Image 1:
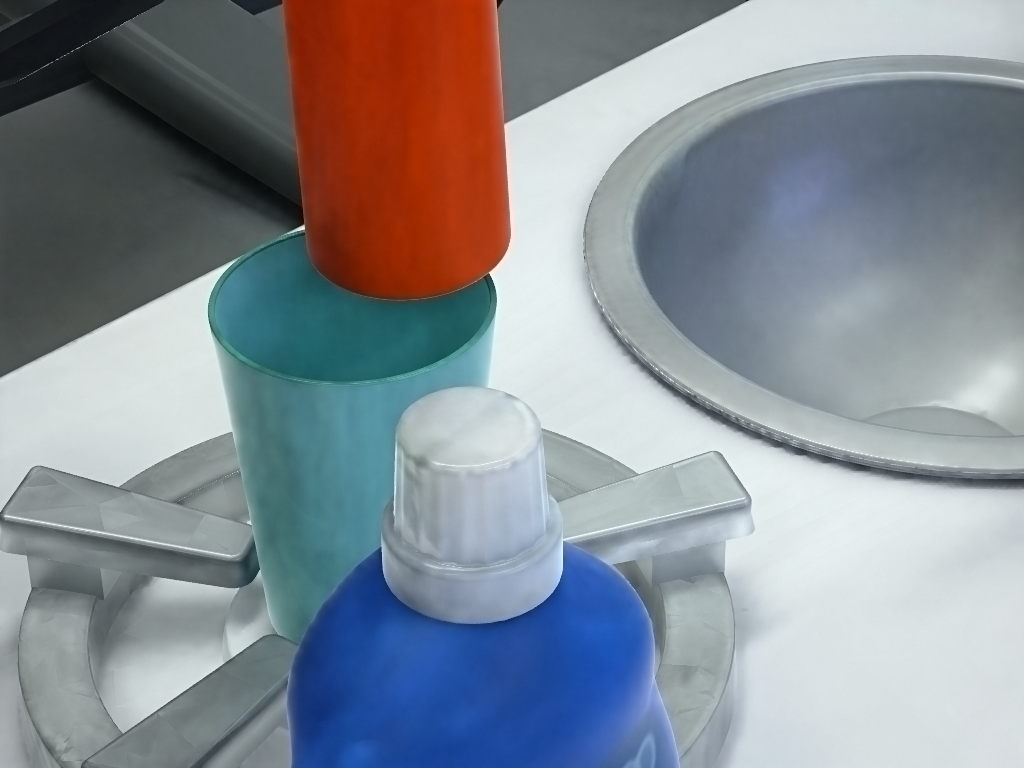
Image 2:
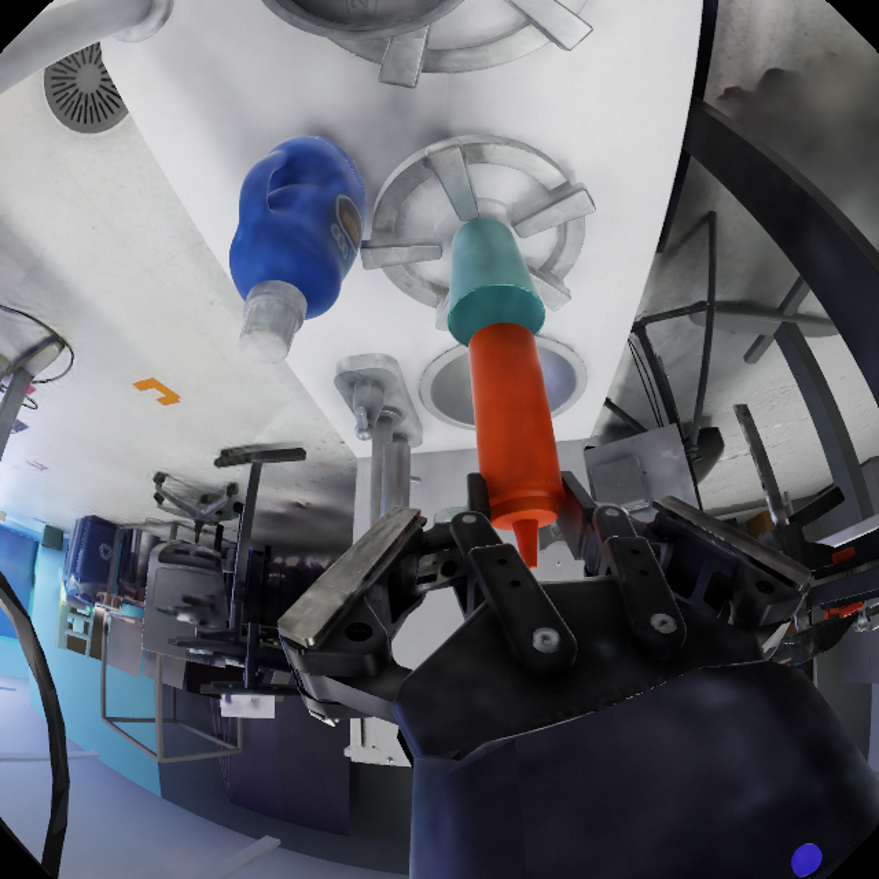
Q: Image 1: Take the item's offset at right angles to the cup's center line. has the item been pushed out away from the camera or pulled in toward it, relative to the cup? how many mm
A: pushed out away from the camera, 10.9 mm

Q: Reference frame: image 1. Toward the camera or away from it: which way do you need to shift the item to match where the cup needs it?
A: Toward

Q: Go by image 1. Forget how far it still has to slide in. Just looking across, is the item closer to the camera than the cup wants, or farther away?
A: farther away

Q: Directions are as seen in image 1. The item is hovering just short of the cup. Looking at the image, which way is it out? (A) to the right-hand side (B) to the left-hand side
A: A

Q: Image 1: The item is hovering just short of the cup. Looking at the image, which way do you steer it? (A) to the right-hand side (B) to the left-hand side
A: B

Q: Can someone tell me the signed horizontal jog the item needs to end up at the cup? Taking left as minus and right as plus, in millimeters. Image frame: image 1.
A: -10.1 mm

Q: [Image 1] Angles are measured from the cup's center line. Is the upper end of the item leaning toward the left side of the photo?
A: Yes
